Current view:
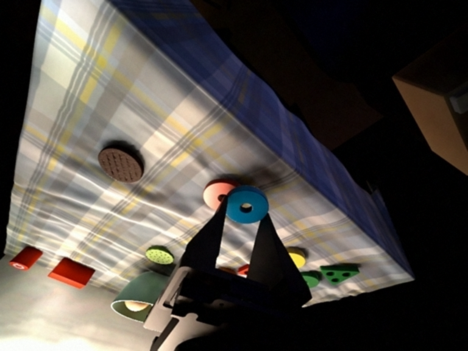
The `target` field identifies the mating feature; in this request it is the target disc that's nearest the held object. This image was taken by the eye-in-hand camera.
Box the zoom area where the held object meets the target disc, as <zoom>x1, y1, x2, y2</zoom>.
<zoom>180, 110, 340, 270</zoom>
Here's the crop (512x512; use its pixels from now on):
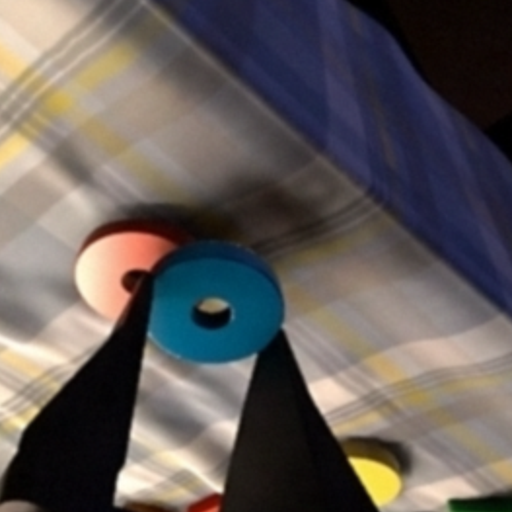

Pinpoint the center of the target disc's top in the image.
(140,283)

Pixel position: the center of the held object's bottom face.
(211,296)

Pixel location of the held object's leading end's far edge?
(203,346)

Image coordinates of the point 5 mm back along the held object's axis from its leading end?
(211,307)

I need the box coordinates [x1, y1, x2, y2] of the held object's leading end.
[142, 240, 282, 346]

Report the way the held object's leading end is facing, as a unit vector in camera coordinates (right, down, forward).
[0.06, -0.55, 0.83]

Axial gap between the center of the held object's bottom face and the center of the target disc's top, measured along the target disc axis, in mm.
6 mm

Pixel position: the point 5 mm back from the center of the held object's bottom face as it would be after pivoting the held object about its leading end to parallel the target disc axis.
(211,308)

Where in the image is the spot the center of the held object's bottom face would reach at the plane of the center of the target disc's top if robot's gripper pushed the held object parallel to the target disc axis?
(212,282)

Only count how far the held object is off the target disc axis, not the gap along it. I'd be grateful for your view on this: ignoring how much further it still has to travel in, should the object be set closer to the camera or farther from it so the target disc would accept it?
farther

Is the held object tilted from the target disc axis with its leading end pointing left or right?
Left

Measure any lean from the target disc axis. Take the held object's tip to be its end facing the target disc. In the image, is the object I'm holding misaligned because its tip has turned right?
No

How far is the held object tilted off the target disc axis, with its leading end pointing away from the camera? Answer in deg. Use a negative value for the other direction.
+5

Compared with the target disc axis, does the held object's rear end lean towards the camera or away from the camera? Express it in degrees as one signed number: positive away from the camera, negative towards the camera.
-5

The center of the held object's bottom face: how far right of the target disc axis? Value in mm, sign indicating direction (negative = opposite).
+24

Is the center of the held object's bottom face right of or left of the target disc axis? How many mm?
24 mm right

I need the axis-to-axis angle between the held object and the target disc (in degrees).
5
